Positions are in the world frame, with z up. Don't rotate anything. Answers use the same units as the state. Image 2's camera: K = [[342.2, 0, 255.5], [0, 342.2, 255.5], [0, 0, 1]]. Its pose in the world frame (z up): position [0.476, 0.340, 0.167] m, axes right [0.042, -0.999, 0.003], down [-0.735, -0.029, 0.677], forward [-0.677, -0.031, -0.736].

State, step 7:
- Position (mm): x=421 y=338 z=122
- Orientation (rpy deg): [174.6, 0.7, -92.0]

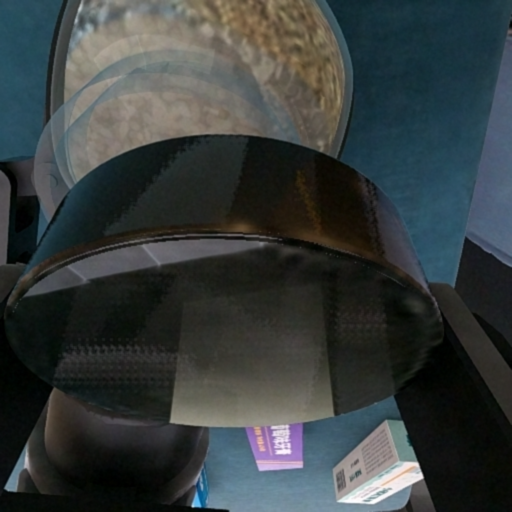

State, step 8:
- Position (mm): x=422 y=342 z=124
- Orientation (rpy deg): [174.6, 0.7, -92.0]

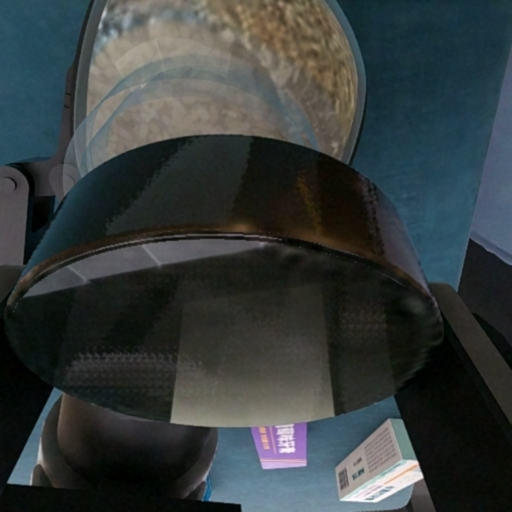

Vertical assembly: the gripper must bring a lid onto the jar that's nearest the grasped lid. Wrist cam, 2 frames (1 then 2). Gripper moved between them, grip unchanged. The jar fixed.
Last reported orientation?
[174.6, 0.7, -92.0]
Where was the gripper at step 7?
x=421 y=338 z=122
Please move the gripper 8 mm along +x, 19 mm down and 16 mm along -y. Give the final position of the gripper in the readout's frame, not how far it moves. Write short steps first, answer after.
Now at x=422 y=342 z=124
Move by x=8 y=-16 z=-19
x: 422 + 8 = 430
y: 342 - 16 = 326
z: 124 - 19 = 105
So: x=430 y=326 z=105
